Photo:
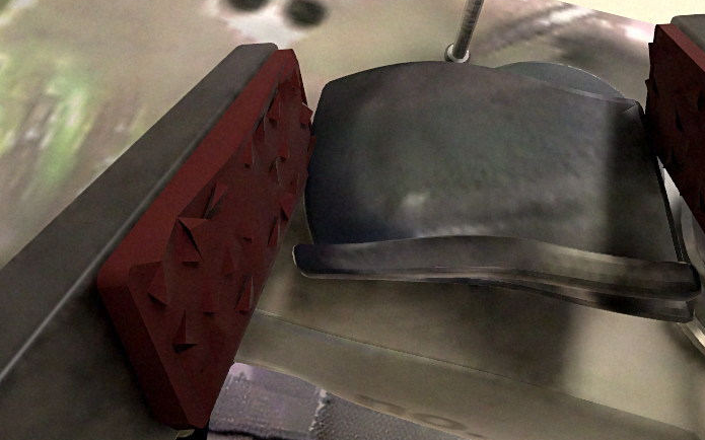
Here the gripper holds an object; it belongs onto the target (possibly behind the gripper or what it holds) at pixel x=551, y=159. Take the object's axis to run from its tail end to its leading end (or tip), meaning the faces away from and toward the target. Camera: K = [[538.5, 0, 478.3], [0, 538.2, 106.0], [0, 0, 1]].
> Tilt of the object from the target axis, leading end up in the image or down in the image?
Down
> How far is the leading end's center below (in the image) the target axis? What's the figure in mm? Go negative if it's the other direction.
7.4
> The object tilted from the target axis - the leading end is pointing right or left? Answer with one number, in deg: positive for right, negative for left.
12
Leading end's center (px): (489, 172)
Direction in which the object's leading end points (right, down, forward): [0.03, 0.49, 0.87]
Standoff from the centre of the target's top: 14.4 mm
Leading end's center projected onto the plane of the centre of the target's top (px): (472, 199)
